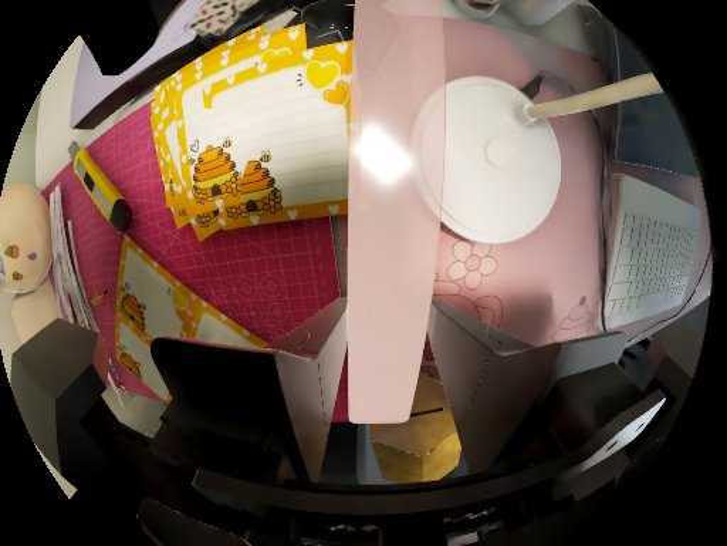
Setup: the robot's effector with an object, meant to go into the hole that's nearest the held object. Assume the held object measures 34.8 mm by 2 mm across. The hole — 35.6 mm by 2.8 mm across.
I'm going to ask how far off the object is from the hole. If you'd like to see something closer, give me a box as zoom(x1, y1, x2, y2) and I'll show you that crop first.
zoom(230, 150, 550, 470)
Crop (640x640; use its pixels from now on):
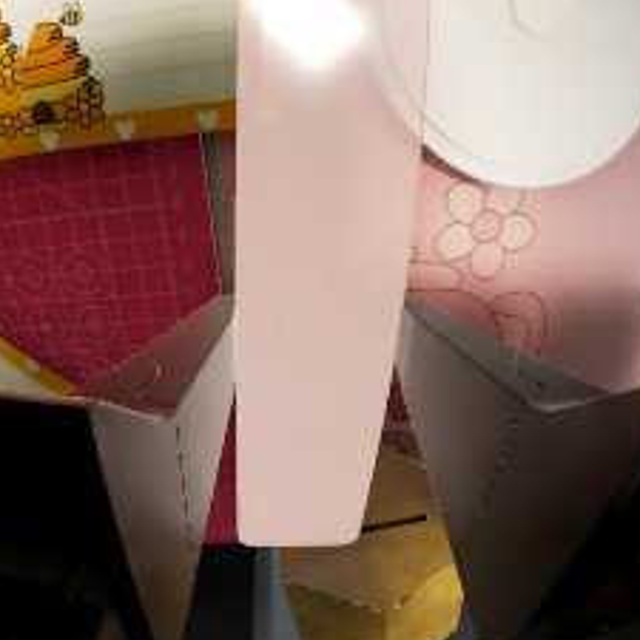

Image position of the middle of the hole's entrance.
(370,528)

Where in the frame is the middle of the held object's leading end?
(297,543)

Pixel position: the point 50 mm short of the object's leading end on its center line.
(310,418)

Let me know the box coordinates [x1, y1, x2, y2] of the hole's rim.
[311, 514, 428, 538]

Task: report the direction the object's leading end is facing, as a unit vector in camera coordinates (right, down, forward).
[-0.02, 0.94, 0.35]

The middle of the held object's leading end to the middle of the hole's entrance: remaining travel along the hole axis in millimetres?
3 mm

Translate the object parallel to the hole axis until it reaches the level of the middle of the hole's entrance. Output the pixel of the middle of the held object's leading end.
(299,549)

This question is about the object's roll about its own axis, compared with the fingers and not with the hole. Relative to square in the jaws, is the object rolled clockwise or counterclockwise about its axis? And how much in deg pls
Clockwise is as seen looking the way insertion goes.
counterclockwise, 1°

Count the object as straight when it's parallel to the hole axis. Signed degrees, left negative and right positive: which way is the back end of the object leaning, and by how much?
+11°

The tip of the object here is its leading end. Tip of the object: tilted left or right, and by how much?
Left by 11°

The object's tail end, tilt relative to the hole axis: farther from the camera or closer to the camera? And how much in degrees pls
closer, 1°

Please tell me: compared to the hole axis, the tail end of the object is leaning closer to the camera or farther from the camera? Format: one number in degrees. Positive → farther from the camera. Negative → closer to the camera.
-1

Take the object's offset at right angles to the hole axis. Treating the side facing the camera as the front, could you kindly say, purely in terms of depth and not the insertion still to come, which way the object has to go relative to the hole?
Toward the back

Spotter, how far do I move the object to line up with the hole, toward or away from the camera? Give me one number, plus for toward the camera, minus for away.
-4 mm

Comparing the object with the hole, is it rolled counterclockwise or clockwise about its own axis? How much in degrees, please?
counterclockwise, 1°
